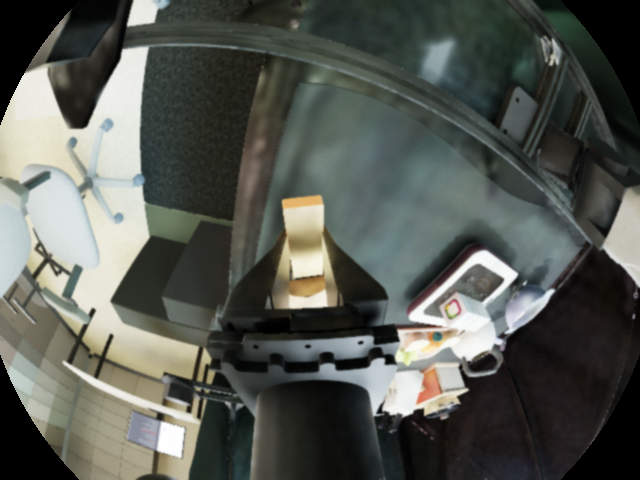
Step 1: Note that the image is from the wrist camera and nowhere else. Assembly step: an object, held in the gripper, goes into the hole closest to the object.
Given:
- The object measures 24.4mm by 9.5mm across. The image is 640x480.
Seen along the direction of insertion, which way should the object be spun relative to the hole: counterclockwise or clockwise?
It should be spun clockwise.
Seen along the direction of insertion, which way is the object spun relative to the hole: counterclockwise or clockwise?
It's spun counterclockwise.
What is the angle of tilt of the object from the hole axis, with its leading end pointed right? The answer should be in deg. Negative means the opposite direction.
-8
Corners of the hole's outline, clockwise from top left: (292, 269), (321, 265), (322, 274), (291, 279)
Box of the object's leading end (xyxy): [292, 265, 323, 278]
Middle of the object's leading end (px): (307, 271)
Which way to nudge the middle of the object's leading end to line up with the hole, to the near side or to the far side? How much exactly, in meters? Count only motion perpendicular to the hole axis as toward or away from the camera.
Far side, 0.0041 m
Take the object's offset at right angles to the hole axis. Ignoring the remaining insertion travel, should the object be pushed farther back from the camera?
Yes.
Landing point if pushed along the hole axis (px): (308, 275)
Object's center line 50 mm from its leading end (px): (304, 230)
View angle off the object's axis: 34 degrees
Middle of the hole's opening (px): (306, 272)
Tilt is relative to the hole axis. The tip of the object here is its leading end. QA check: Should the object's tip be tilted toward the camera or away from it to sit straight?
The tip should be tilted 12° toward the camera.
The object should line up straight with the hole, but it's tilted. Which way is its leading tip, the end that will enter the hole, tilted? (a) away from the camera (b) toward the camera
a
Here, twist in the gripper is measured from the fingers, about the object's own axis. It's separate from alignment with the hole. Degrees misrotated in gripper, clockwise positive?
-6°
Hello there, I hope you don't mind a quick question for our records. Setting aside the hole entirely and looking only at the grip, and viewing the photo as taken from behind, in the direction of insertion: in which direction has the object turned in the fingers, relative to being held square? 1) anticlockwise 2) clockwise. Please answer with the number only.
1
